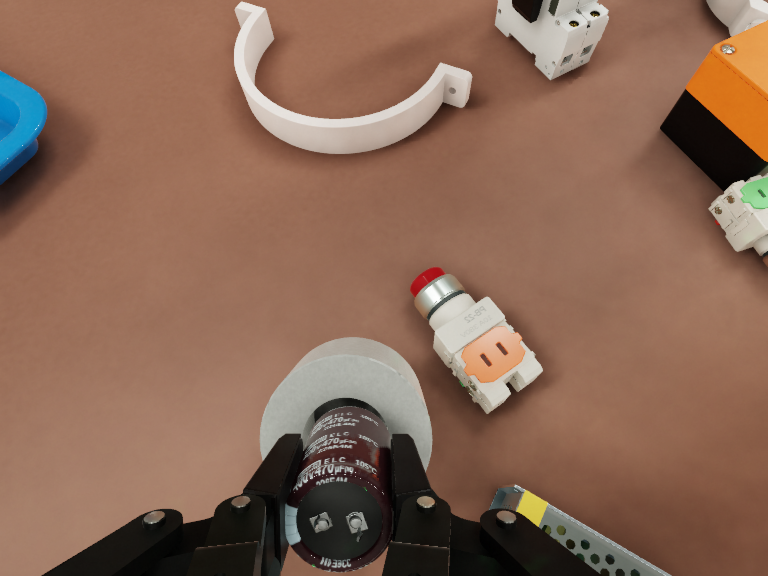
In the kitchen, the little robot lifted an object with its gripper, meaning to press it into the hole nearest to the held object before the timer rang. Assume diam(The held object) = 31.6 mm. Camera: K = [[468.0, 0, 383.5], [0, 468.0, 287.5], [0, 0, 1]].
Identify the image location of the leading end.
(349, 445)
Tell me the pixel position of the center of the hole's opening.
(345, 440)
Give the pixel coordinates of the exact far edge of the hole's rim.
(337, 482)
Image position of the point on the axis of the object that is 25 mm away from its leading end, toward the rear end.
(344, 481)
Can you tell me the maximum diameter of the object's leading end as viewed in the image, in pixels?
84 px
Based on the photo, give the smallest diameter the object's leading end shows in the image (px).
79 px
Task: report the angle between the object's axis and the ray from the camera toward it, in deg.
26°
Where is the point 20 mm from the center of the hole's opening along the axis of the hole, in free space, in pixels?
(341, 462)
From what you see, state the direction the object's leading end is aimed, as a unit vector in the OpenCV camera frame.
[-0.01, -0.13, 0.99]
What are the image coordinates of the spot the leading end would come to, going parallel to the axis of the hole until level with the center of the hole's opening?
(350, 439)
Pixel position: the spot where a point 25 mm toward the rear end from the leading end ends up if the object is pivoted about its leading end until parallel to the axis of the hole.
(344, 475)
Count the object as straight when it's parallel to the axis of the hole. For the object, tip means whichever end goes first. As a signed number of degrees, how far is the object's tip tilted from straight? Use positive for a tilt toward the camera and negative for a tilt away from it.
+4°
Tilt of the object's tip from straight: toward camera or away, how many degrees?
Toward, 4°
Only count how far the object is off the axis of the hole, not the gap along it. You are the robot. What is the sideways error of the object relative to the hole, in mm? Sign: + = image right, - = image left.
+1.9 mm
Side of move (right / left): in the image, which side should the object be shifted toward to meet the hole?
Left
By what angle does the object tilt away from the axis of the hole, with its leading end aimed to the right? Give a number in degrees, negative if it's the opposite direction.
-1
